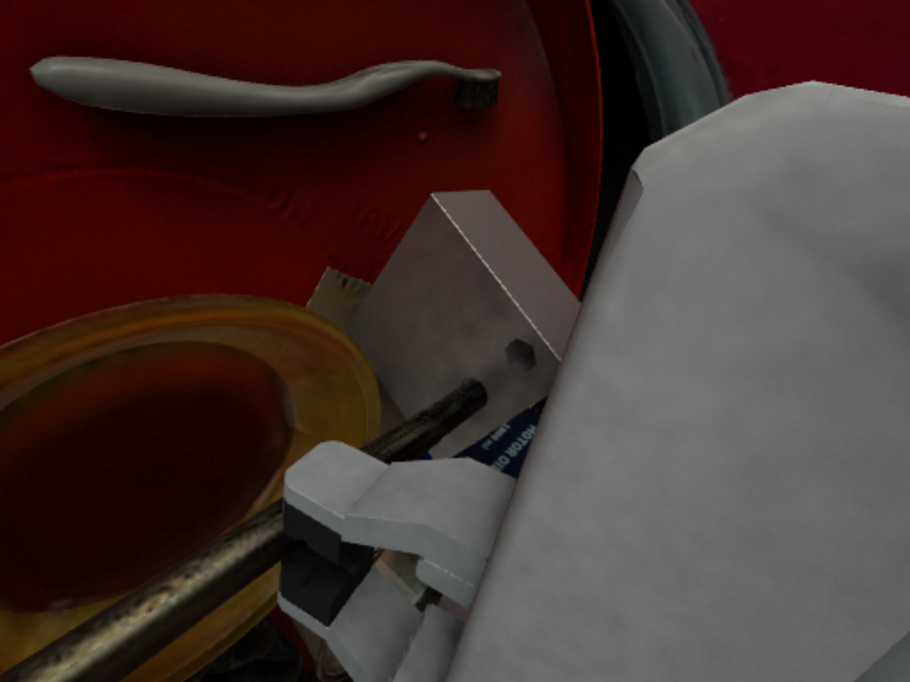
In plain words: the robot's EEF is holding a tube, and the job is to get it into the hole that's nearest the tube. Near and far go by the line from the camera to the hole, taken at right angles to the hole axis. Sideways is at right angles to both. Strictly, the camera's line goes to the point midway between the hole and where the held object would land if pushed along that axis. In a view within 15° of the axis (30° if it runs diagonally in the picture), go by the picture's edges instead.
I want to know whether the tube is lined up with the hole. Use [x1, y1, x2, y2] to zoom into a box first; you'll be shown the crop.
[350, 310, 530, 490]
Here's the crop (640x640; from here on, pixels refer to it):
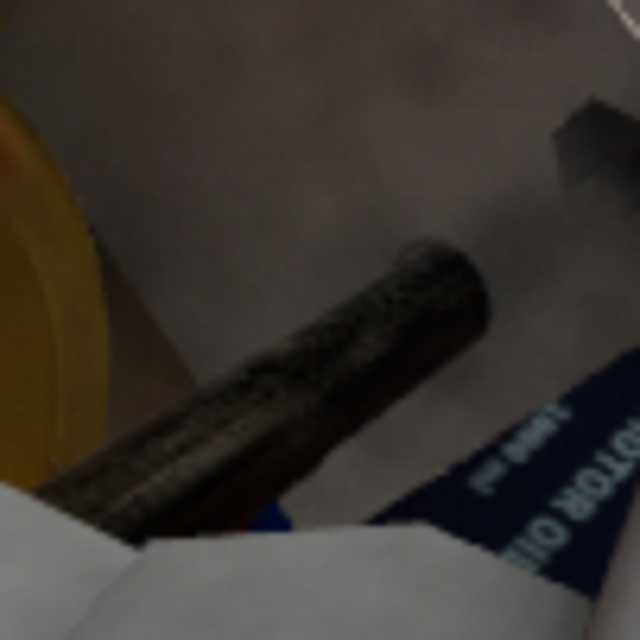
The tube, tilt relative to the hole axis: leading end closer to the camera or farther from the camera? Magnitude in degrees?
closer, 1.4 degrees
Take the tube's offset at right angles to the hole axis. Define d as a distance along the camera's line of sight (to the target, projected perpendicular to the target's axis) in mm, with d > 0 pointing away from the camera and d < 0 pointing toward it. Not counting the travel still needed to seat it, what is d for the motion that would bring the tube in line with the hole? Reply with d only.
3.9
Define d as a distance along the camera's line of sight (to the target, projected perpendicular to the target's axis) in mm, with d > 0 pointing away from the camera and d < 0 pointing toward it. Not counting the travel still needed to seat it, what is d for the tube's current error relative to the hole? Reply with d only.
-3.9
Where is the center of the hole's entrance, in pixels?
x=440, y=293
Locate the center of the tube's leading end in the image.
x=450, y=295
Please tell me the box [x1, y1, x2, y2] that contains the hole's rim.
[393, 238, 489, 348]
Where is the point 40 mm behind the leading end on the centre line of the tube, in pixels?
x=181, y=480
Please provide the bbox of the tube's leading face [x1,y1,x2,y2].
[408, 245, 495, 344]
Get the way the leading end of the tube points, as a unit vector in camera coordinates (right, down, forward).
[0.63, -0.32, 0.71]
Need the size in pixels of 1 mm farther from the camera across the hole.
6.4
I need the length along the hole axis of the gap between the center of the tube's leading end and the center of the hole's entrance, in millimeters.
2.7 mm
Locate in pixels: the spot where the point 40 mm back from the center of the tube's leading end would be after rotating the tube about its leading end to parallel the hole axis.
x=184, y=473
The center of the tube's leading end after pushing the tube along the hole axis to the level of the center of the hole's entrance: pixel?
x=465, y=285
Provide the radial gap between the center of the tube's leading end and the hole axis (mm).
4.0 mm
